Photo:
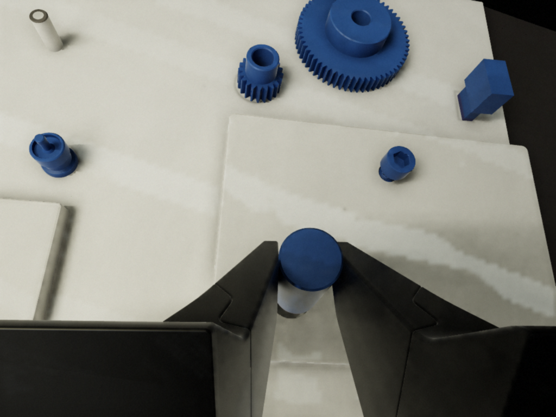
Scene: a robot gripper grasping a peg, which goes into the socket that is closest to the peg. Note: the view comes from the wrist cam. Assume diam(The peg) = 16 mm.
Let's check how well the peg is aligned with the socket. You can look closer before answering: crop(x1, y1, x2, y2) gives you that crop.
crop(230, 220, 360, 350)
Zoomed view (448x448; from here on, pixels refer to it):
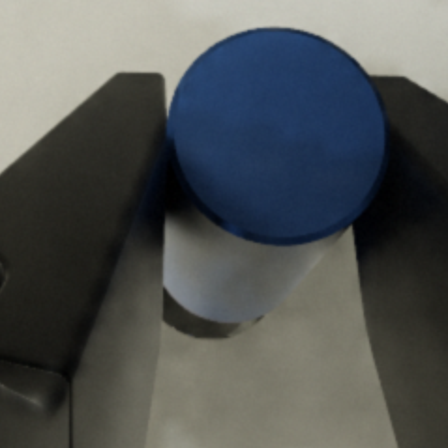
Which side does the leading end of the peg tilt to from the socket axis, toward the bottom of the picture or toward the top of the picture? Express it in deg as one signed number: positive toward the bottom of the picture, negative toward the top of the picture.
2
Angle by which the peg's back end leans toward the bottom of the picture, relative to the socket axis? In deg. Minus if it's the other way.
-2
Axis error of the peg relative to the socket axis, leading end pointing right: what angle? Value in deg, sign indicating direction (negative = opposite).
6
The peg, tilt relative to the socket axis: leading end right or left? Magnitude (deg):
Right, 6 degrees
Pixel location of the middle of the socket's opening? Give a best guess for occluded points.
[210, 262]
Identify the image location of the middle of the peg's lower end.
[228, 245]
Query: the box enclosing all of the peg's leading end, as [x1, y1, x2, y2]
[152, 170, 304, 323]
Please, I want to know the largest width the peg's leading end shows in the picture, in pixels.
154 px
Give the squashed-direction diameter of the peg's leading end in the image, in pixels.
150 px
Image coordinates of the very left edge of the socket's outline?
[137, 260]
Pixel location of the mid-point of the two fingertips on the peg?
[238, 133]
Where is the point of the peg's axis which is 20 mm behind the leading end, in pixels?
[244, 209]
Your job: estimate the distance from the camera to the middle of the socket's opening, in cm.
15.6 cm
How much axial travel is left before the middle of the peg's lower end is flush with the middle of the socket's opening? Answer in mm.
Can't tell exactly from nearly end-on: probably 9 to 25 mm. A side view would help.
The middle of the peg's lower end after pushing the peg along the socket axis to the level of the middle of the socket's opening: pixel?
[207, 260]
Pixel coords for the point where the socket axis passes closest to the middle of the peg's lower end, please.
[232, 246]
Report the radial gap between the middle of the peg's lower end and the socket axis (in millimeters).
0.4 mm
